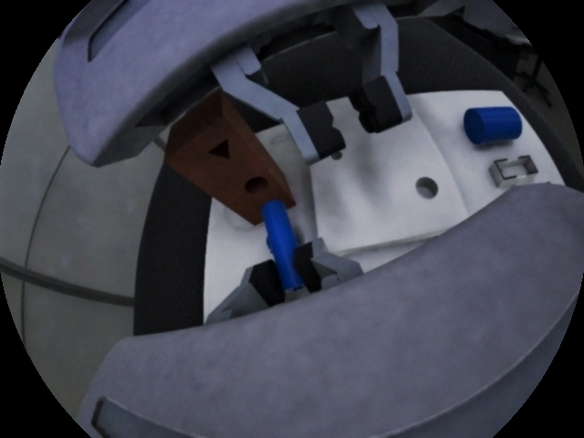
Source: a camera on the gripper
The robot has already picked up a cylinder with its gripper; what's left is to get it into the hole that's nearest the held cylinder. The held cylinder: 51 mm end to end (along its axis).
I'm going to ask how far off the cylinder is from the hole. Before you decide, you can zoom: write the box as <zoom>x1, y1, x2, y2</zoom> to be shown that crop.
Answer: <zoom>210, 150, 350, 290</zoom>
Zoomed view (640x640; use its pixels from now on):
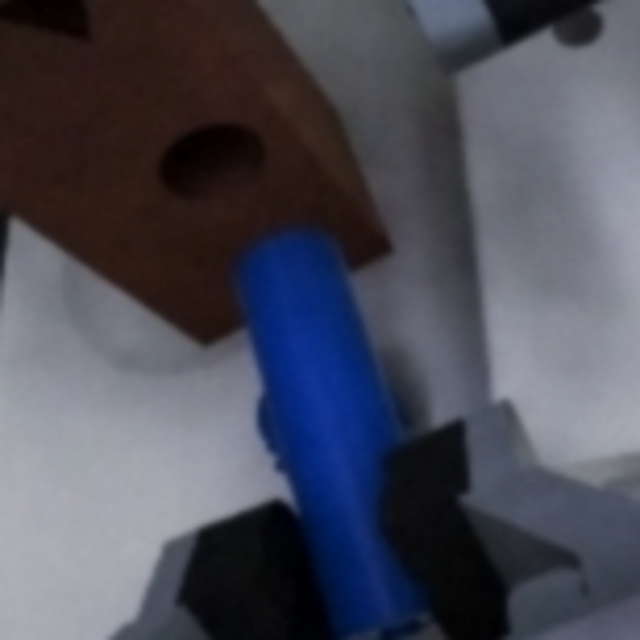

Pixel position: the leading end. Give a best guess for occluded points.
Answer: (286, 260)

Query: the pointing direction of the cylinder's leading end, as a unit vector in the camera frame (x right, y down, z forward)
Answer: [-0.29, -0.84, 0.46]

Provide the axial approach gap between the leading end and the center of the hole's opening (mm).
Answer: 19.7 mm

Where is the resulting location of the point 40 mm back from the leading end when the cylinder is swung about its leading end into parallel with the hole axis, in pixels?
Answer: (380, 544)

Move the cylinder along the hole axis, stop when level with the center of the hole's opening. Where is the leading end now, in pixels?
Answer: (251, 151)

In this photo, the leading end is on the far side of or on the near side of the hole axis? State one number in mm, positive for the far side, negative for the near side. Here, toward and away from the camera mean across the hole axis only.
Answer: -0.2

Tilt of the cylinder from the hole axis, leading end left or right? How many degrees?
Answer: Right, 1°
